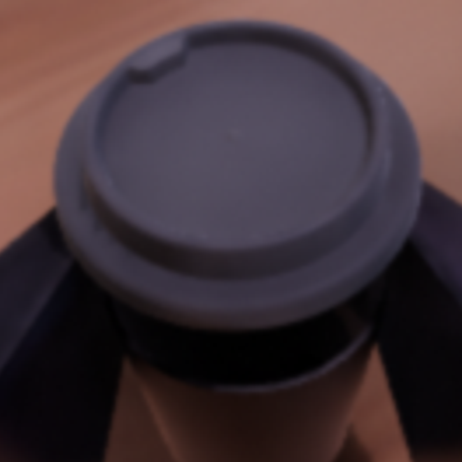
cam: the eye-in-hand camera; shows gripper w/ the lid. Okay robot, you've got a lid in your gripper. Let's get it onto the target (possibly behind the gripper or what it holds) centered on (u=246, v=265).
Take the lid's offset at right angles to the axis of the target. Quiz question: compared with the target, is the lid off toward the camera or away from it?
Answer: Away from it
